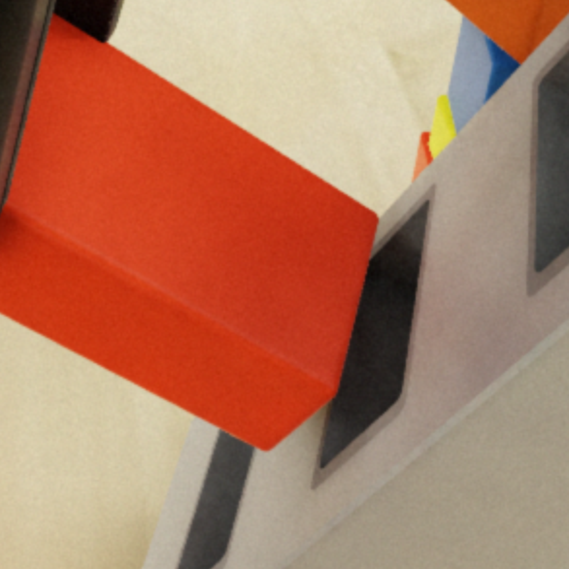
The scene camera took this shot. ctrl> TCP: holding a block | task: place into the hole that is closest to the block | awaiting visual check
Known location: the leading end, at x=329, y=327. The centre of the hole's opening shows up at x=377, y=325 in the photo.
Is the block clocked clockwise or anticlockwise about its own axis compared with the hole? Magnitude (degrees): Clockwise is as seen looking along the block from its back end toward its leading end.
0 degrees
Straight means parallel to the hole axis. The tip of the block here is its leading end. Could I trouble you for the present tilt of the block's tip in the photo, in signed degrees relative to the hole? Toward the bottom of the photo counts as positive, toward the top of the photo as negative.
+3°
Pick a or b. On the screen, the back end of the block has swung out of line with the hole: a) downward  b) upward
b
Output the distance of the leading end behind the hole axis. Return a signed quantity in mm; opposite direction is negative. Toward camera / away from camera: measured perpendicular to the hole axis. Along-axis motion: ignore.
+3.0
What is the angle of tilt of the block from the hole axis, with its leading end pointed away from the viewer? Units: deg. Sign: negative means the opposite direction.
+1
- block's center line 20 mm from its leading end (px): x=184, y=243
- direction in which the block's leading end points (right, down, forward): [0.78, 0.54, 0.32]
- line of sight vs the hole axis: 71 degrees
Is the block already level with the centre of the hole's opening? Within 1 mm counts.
no
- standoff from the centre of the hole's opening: 4.3 mm
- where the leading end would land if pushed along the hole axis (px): x=359, y=343
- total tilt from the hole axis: 3 degrees
